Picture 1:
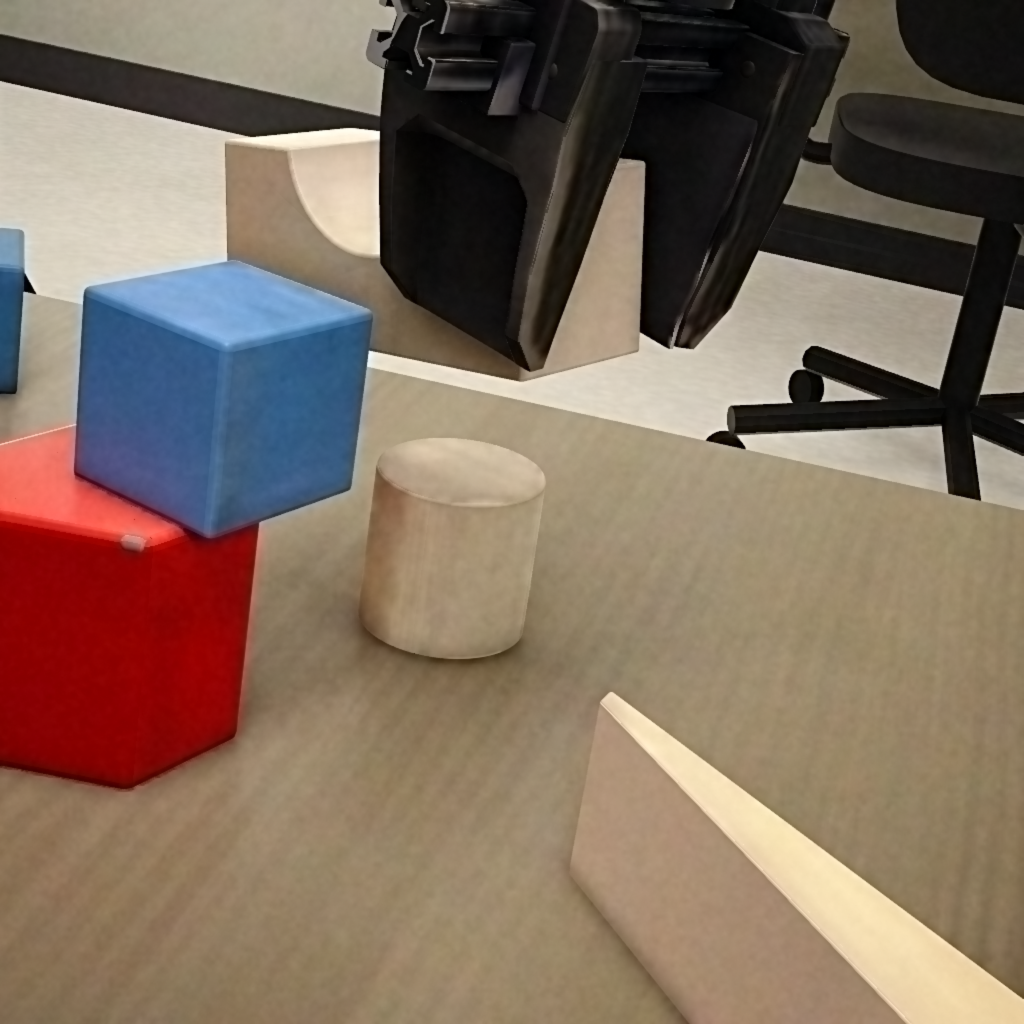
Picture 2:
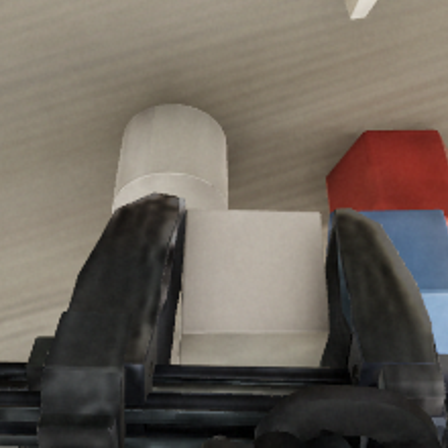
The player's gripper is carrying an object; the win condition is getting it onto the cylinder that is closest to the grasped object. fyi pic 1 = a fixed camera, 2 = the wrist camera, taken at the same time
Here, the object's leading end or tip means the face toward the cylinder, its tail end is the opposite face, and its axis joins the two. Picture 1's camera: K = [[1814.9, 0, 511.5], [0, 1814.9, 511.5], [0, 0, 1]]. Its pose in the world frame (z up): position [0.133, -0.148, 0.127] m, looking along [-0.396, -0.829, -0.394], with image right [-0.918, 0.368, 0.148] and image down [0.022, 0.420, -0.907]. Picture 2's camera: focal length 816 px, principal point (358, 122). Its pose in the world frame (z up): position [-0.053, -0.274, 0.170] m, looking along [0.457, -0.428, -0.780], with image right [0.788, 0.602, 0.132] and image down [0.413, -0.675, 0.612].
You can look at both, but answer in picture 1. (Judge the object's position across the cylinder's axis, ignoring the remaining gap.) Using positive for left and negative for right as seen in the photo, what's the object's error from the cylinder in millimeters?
+8.6 mm

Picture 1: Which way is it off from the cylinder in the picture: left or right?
Left

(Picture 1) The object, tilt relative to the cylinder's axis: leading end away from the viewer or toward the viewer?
toward

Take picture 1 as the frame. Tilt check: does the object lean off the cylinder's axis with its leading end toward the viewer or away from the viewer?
toward

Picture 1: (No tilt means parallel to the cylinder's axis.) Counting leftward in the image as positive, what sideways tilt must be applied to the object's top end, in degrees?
-8°

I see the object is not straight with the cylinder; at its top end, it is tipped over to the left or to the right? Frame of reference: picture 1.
It is tipped to the left.

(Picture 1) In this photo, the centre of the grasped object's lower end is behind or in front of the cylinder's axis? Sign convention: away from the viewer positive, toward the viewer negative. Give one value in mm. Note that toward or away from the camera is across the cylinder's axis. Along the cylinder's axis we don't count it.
-16.4

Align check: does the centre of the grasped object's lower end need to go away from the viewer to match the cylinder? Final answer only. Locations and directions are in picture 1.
yes

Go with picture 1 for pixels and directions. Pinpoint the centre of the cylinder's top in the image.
(461, 469)

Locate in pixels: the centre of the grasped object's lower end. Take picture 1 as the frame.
(428, 336)

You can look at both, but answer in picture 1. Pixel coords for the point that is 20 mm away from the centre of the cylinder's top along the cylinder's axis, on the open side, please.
(478, 359)

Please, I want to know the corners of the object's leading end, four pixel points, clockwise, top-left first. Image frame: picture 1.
(226, 321), (352, 298), (640, 351), (521, 382)

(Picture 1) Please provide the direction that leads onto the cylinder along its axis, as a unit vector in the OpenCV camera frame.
[-0.15, 0.91, 0.39]

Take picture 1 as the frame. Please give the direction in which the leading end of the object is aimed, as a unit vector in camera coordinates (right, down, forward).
[-0.02, 0.95, 0.30]

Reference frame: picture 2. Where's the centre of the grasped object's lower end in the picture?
(242, 286)

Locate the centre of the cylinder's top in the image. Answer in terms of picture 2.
(170, 213)

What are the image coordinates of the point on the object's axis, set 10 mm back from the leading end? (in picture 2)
(243, 323)

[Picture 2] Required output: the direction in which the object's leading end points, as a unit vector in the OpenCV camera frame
[-0.10, -0.74, 0.67]

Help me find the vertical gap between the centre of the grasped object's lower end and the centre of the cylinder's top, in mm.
28.2

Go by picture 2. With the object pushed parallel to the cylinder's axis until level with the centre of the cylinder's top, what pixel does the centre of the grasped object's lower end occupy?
(240, 205)

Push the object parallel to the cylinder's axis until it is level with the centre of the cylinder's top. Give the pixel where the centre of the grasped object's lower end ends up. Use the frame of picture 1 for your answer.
(405, 498)

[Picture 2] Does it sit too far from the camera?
No.

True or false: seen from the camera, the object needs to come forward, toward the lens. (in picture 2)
False

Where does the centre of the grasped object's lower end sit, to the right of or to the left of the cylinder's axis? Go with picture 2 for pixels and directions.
right

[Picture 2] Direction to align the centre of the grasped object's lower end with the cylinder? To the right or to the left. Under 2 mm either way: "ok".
left
